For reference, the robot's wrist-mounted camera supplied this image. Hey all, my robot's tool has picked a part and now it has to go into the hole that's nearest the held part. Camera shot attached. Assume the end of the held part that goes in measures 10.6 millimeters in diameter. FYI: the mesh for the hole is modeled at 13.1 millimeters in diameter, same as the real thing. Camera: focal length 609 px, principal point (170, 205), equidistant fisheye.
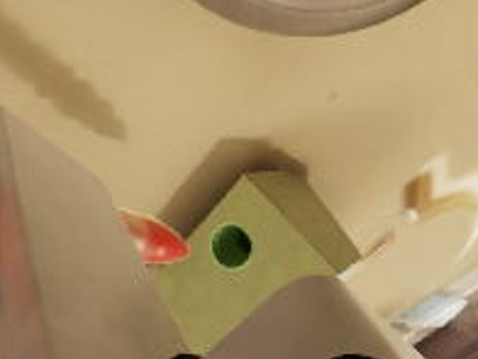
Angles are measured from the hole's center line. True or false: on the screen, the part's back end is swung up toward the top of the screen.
True
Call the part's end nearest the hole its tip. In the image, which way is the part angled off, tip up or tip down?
Tip down
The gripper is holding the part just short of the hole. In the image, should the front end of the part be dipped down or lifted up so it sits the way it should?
up
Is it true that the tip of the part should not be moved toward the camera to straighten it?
No
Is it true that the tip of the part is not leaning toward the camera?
Yes
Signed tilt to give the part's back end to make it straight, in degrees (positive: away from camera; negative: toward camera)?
+9°
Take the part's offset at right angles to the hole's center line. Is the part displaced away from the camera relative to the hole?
No
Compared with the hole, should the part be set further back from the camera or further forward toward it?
Further back
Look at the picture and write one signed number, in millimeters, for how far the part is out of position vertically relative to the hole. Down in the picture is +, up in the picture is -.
-3 mm
